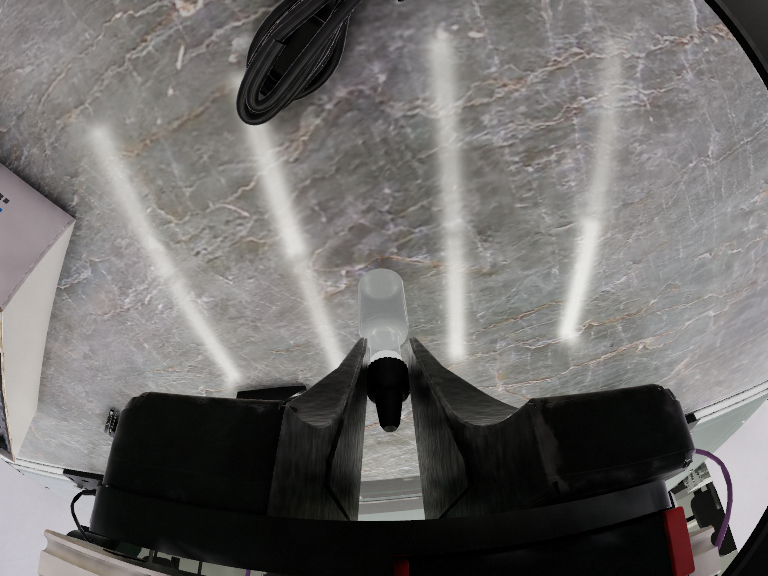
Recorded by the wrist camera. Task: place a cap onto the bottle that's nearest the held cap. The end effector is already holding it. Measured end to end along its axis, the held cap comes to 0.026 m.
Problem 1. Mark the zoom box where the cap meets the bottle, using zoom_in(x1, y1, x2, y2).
zoom_in(320, 310, 450, 440)
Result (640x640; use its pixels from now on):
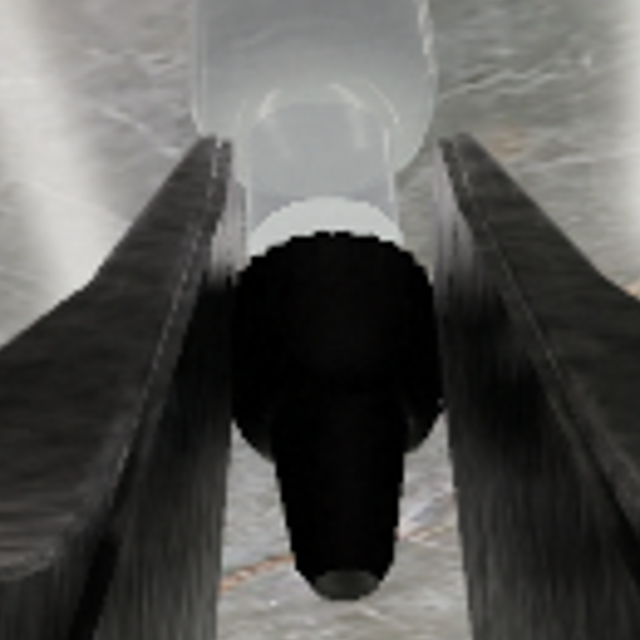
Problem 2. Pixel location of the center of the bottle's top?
(324, 246)
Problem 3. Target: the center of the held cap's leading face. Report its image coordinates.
(332, 294)
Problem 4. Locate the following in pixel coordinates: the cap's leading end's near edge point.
(327, 229)
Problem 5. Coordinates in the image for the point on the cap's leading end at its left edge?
(230, 299)
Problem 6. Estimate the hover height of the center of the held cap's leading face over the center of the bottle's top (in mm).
3.3 mm
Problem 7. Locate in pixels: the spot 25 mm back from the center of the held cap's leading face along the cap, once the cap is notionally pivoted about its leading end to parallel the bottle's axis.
(352, 587)
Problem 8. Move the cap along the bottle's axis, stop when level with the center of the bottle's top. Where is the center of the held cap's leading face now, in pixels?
(329, 260)
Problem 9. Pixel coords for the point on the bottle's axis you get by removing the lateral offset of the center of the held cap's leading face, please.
(326, 280)
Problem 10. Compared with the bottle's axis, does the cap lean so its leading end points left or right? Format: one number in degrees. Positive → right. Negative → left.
+1
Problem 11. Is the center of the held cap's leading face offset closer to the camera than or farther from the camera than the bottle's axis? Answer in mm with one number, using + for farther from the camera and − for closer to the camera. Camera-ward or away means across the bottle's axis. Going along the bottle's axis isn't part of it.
+1.8
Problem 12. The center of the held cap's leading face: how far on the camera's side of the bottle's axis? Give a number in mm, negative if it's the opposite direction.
-1.8
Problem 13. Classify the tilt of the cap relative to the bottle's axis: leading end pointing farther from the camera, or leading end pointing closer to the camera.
Farther
